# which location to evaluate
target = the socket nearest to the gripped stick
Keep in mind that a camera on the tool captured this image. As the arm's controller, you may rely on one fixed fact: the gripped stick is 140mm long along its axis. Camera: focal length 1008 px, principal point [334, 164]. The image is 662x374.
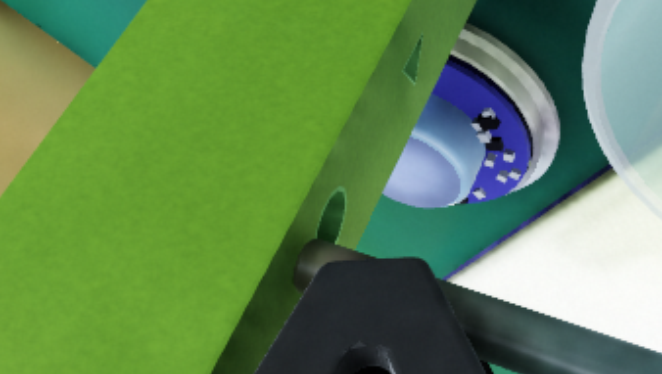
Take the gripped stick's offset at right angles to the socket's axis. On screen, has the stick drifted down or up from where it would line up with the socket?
Down
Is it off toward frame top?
No
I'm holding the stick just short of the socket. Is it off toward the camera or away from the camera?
It's off toward the camera.
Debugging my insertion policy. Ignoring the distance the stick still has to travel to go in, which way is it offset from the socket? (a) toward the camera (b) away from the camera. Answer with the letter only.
a
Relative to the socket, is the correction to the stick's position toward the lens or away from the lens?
Away from the lens
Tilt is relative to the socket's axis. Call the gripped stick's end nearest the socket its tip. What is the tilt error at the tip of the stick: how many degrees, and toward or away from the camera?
5.9° away from the camera
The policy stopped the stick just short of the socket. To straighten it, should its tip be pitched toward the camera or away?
Its tip should be pitched toward the camera.
